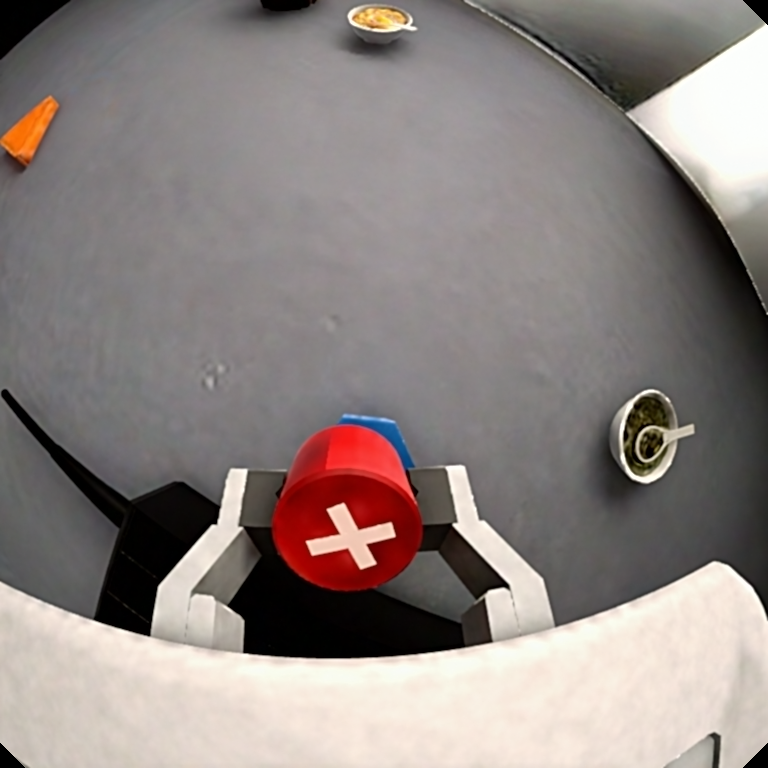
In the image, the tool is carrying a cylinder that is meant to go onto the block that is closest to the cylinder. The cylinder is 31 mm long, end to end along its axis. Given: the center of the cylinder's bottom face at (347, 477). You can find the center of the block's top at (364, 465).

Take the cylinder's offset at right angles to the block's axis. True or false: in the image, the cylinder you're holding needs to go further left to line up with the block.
False

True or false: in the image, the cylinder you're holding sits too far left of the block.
True
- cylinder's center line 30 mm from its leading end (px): (347, 536)
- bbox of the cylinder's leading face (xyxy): [292, 424, 402, 524]
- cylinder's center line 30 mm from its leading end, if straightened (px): (346, 507)
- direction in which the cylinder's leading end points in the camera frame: [-0.09, -0.16, 0.98]

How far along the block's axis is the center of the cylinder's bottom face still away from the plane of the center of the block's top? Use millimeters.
Can't tell exactly when looking along the axis: probably 1 to 13 mm. A look from the side would settle it.
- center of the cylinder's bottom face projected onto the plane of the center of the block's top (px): (347, 469)

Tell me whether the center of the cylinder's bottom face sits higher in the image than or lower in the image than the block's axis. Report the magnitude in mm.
lower, 1.5 mm

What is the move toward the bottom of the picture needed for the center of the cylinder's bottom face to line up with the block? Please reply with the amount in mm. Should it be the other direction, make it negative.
-1.5

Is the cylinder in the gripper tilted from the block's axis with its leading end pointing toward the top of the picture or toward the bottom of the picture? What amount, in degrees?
up, 13 degrees

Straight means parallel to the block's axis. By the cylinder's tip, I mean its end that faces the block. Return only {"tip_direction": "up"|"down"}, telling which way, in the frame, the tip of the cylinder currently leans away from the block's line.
{"tip_direction": "up"}
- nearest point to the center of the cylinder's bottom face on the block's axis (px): (366, 472)
